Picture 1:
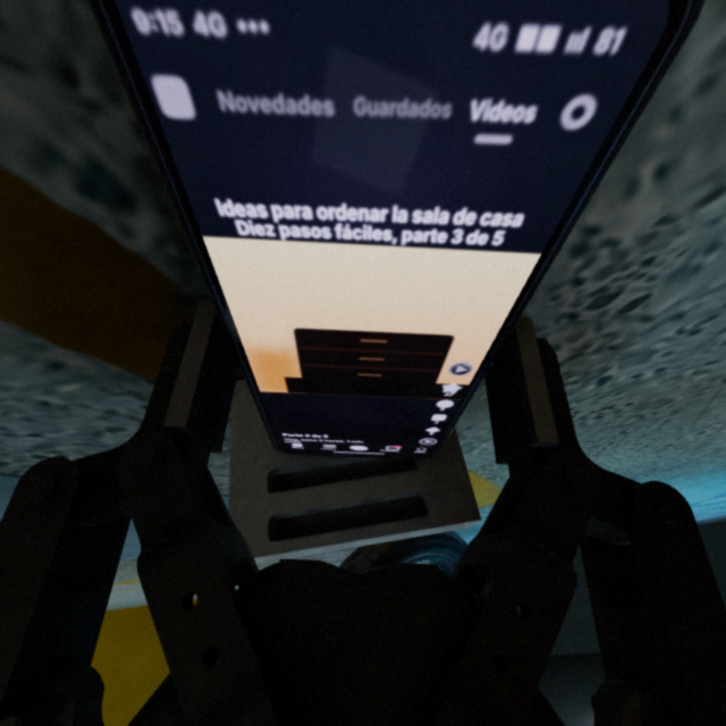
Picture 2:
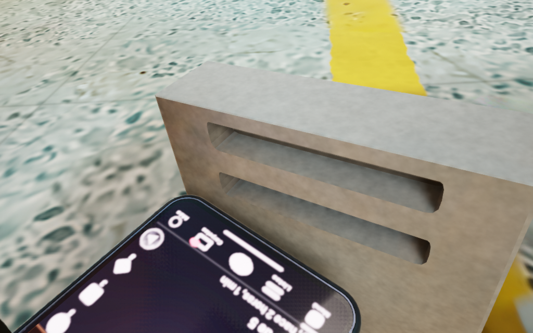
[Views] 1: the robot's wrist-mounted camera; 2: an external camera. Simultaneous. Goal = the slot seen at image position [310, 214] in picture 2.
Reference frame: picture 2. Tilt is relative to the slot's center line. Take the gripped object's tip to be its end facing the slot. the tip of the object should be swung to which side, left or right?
left
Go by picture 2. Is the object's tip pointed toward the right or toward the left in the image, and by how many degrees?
Toward the right, 4.2°
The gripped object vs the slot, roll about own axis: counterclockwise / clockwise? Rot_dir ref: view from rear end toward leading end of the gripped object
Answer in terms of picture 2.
Clockwise
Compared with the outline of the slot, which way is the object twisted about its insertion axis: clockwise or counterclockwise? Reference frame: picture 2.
It's twisted clockwise.
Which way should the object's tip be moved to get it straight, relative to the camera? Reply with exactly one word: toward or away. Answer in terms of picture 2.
away
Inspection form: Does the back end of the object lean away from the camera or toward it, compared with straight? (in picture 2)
The back end leans 5.5° away from the camera.
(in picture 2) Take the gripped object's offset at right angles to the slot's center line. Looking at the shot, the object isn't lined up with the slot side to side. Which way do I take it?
Right
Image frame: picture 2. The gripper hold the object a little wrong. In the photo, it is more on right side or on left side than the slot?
Left side
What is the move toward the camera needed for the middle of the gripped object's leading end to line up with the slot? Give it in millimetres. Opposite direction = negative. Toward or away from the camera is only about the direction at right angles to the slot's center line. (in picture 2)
+8.5
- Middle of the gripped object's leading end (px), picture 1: [355, 448]
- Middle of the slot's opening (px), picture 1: [343, 469]
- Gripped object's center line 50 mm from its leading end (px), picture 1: [360, 398]
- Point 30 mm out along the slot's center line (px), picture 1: [336, 452]
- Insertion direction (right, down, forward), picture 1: [0.05, 0.50, 0.86]
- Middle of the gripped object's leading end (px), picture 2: [268, 245]
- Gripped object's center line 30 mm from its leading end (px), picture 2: [207, 316]
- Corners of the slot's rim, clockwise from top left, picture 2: [217, 171], [432, 242], [426, 267], [223, 194]
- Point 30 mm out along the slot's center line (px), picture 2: [263, 280]
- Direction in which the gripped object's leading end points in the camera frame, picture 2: [0.61, -0.58, 0.54]
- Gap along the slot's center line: 14.6 mm
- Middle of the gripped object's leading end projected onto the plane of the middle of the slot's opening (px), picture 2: [290, 217]
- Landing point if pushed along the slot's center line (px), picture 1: [357, 456]
